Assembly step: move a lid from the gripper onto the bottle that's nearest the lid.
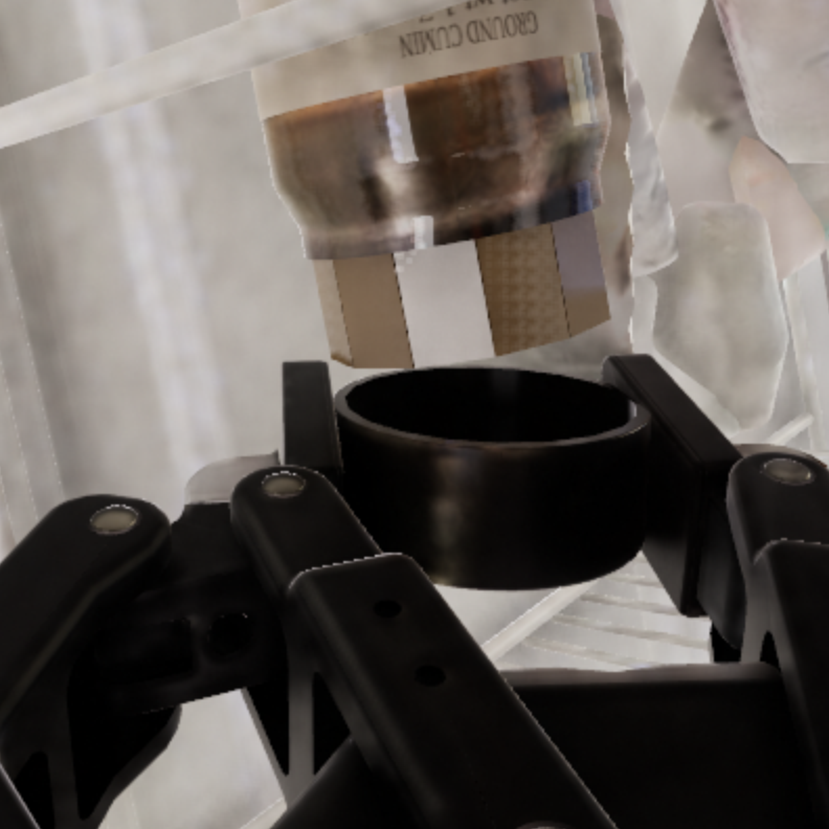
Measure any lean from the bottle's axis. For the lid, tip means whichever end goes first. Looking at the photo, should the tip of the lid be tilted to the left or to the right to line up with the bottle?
To the left.
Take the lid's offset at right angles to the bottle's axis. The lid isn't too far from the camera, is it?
Yes, it is.
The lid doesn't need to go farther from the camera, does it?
No, it doesn't.
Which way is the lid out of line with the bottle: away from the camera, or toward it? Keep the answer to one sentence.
It is out of line away from the camera.
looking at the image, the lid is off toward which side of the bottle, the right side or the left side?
the right side
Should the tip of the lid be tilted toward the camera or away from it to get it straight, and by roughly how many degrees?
Away from the camera, 2°
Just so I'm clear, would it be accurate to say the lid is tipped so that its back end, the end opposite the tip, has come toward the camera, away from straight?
No
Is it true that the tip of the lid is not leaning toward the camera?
No
